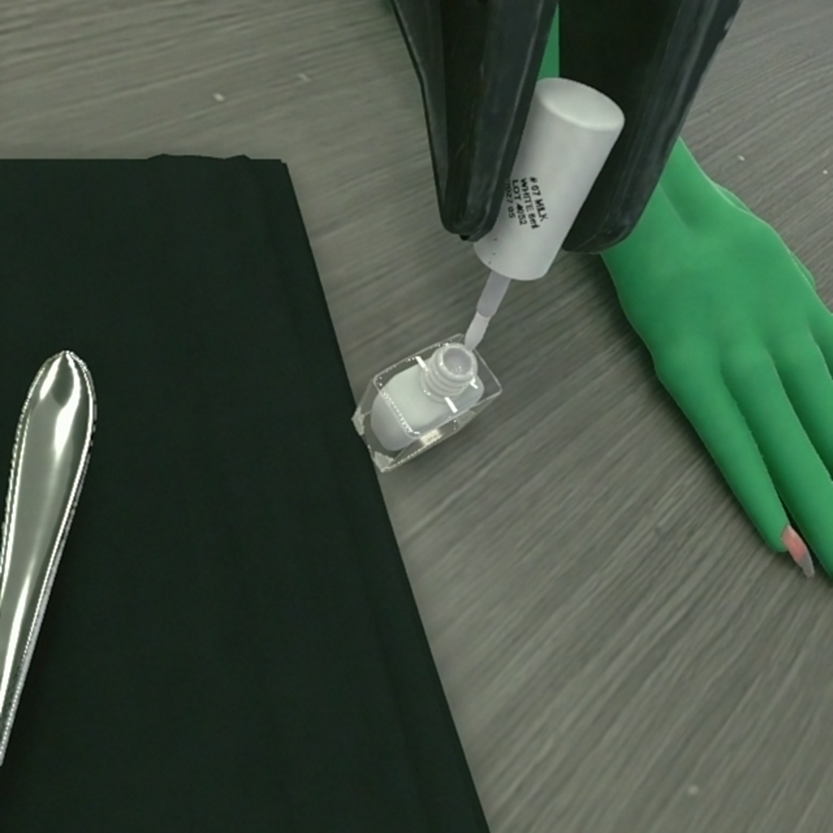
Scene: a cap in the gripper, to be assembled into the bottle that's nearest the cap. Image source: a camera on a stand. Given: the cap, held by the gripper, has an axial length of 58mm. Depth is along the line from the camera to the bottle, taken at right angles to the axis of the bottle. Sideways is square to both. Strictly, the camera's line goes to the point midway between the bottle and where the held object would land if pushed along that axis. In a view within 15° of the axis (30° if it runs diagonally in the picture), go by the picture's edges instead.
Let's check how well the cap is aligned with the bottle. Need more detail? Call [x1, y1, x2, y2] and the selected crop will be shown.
[400, 200, 570, 370]
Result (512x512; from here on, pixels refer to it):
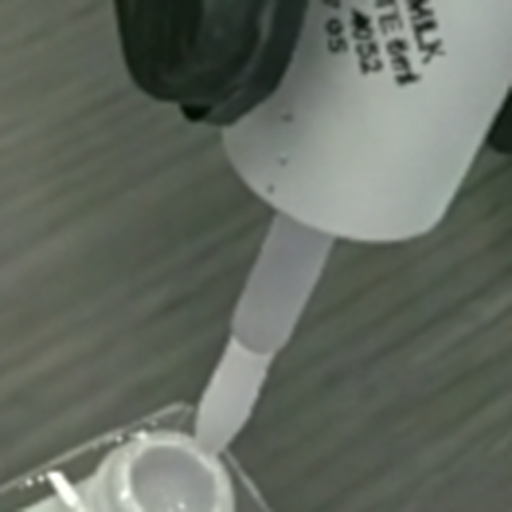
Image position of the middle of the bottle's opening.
(175, 485)
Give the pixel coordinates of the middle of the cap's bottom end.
(207, 446)
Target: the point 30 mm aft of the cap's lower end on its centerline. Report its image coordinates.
(351, 125)
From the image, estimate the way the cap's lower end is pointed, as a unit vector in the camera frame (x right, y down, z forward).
[-0.25, 0.60, 0.76]
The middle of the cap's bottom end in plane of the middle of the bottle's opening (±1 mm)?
no
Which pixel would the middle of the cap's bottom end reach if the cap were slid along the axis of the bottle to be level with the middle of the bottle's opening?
(177, 485)
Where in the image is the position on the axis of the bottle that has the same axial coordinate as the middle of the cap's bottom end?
(205, 446)
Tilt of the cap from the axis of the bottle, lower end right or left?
right
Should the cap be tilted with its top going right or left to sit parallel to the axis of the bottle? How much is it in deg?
right, 10 degrees
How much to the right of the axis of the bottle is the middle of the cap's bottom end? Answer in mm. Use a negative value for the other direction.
0
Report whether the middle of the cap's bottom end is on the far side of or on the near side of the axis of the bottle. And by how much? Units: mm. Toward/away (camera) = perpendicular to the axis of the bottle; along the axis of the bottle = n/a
0 mm
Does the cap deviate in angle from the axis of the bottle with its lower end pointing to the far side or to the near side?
near side
